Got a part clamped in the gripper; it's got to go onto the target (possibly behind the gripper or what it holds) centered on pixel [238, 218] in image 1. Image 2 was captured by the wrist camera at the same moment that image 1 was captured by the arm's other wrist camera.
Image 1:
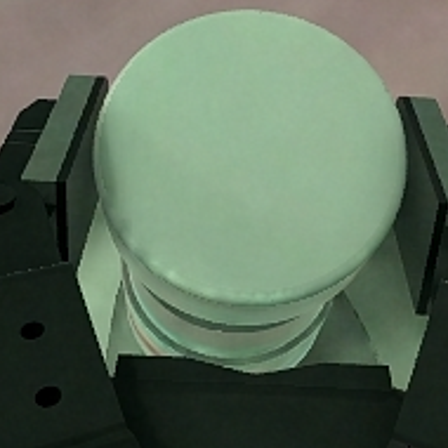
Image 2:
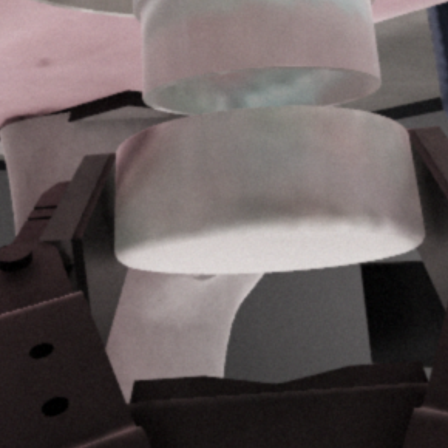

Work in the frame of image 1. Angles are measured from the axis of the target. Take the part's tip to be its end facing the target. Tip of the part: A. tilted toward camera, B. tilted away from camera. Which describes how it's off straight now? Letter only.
B

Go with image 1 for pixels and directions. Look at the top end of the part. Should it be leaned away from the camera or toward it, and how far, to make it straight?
Away from the camera, 7 degrees

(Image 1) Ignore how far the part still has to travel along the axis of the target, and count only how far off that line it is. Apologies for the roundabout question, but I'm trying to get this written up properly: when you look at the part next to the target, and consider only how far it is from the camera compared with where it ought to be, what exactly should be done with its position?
Move it closer to the camera

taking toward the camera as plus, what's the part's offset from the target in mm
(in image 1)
-4 mm

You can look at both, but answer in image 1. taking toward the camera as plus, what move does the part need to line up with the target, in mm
+4 mm
